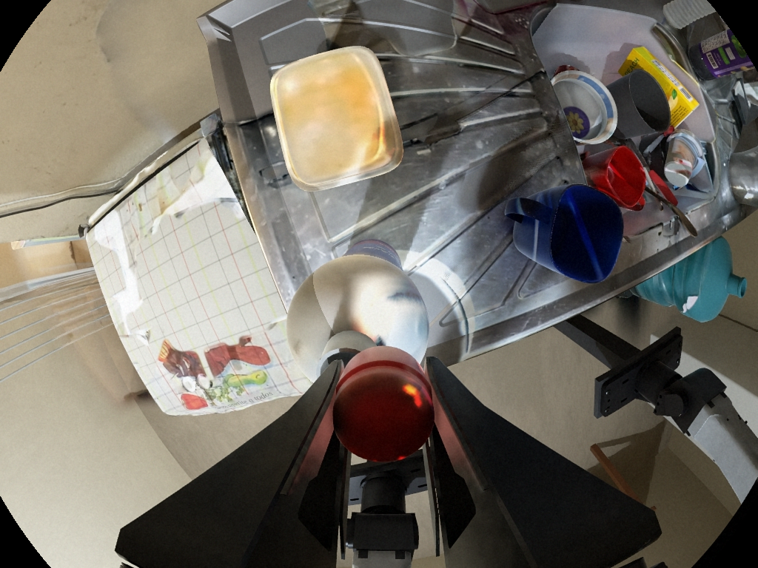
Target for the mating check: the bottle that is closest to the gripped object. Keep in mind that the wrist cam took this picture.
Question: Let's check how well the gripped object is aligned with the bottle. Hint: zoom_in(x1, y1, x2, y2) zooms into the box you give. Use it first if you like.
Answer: zoom_in(290, 250, 540, 500)
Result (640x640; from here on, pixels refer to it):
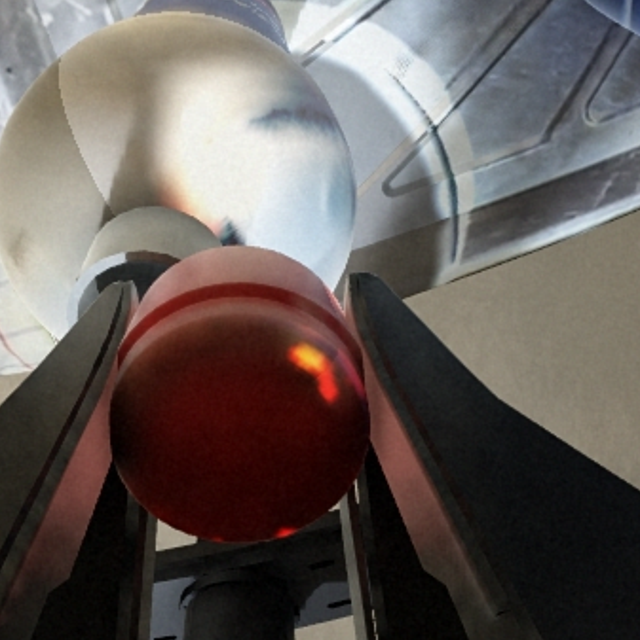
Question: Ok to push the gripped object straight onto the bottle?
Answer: Not yet. Swing the gripped object's back end 14° farther from the camera, pivoting on its leading end. Shift the gripped object 12.8 mm left and 1.6 mm farther from the camera. Then guide it straight on.
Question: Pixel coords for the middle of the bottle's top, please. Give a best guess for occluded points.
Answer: [145, 322]
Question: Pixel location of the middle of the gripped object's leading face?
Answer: [239, 346]
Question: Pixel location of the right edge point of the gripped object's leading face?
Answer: [344, 356]
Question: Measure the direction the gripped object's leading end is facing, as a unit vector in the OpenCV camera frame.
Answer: [0.01, 0.02, 1.00]
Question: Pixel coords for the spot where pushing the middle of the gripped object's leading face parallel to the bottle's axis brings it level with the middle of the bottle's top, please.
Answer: [239, 324]
